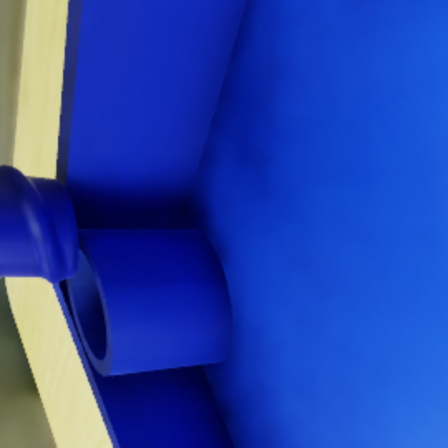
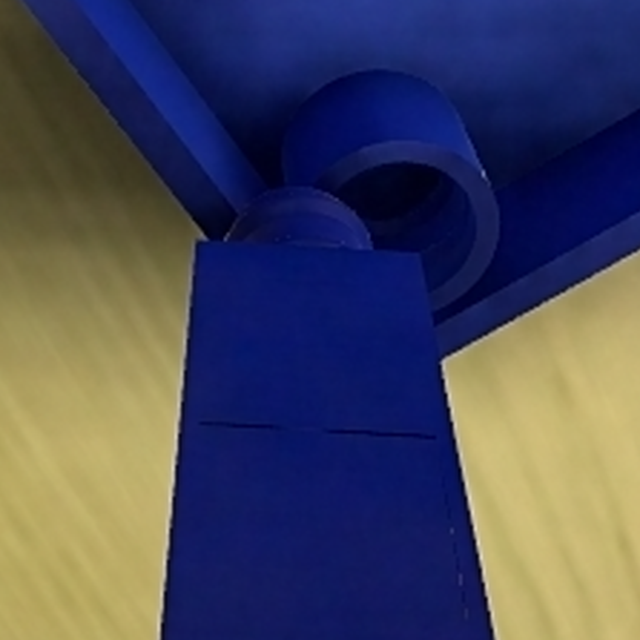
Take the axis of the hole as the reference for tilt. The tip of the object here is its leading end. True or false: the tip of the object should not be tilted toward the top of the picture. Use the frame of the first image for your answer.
False
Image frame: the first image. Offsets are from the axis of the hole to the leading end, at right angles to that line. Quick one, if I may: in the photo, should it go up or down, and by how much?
Down, 16 mm
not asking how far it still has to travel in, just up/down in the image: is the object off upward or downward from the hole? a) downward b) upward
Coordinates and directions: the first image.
b
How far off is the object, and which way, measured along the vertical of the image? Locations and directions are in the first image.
16 mm toward the top
